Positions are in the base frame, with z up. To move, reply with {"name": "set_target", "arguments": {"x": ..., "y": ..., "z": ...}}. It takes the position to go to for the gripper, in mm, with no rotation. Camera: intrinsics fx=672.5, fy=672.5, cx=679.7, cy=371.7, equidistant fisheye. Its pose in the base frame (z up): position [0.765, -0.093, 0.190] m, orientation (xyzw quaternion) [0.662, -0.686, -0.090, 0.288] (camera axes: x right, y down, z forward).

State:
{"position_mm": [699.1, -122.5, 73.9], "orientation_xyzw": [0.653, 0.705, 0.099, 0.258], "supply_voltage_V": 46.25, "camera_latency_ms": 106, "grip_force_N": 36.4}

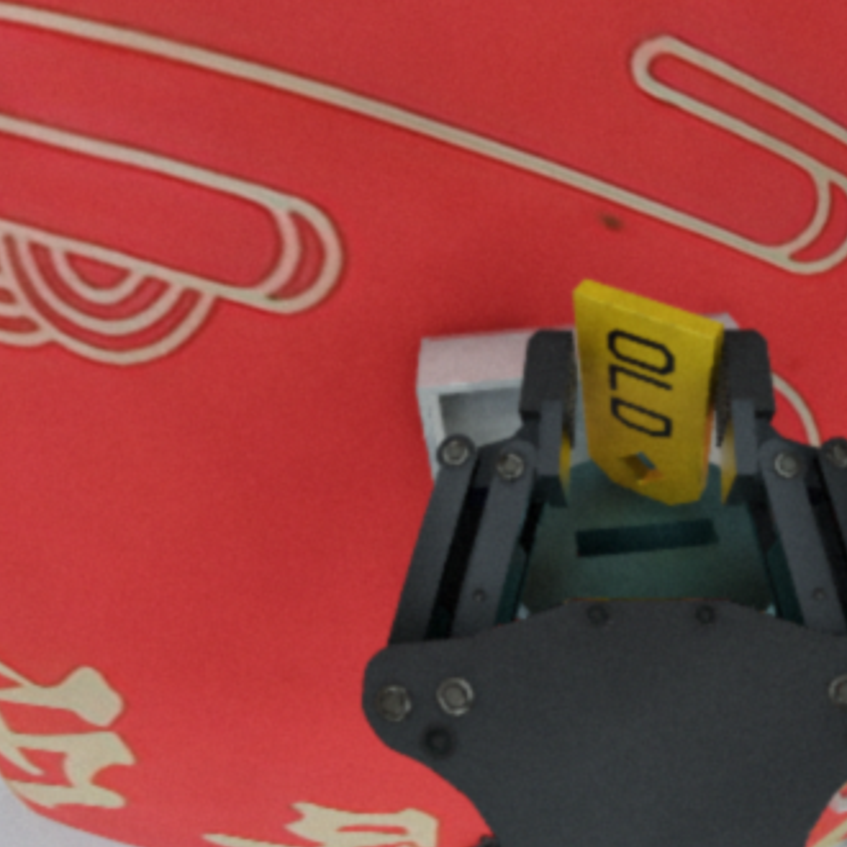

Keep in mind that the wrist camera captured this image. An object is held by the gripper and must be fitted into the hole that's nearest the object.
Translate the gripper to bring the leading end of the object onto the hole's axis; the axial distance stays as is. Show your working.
Now at [699.1, -122.5, 73.9]
Move by [0.0, 3.2, 13.5]
x: 699.1 + 0.0 = 699.1
y: -122.5 + 3.2 = -119.3
z: 73.9 + 13.5 = 87.4
Answer: {"name": "set_target", "arguments": {"x": 699.1, "y": -119.3, "z": 87.4}}
